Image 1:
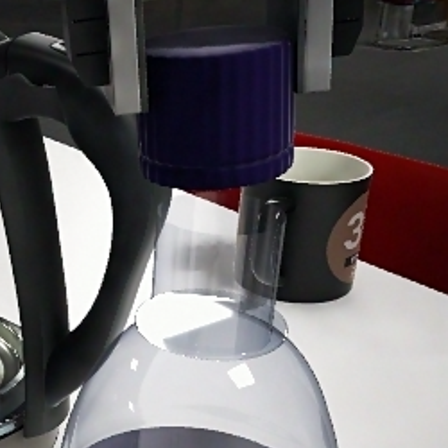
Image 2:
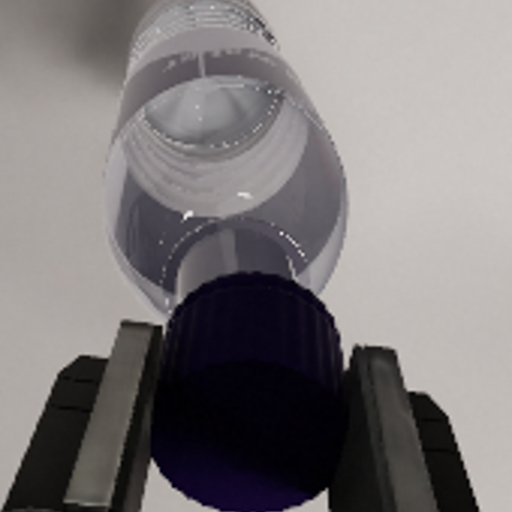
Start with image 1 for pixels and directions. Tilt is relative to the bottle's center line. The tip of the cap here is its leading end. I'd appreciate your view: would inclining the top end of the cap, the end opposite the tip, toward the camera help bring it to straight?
No
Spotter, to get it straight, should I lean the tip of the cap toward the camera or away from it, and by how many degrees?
Toward the camera, 2°
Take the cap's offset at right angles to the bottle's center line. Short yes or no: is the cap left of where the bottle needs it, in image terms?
Yes
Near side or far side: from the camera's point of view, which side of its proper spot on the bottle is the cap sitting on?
Far side
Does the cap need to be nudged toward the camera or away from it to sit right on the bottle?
Toward it
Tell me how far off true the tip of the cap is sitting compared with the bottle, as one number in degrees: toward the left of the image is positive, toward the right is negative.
-6°
